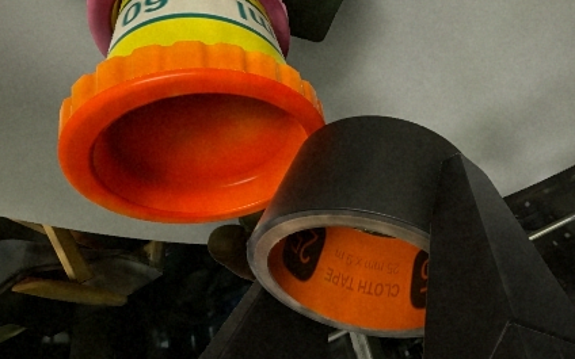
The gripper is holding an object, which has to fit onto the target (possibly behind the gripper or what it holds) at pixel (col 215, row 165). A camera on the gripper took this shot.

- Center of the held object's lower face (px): (384, 191)
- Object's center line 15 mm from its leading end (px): (371, 242)
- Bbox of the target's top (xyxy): [58, 75, 329, 225]
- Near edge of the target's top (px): (162, 77)
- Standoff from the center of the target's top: 12.4 mm
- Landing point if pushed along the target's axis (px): (368, 153)

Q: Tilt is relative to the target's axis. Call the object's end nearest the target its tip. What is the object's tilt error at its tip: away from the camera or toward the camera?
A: The tip is off by 13° away from the camera.

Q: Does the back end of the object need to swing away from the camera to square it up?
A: Yes

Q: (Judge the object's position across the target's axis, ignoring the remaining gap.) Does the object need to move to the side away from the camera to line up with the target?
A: No

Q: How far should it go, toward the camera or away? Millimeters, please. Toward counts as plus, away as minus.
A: +10.3 mm

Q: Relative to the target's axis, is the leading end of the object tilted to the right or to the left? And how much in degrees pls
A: 30° right

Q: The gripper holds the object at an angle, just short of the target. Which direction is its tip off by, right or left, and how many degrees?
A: Right, 30 degrees

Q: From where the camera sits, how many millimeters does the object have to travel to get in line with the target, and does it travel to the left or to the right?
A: 34.6 mm, to the left
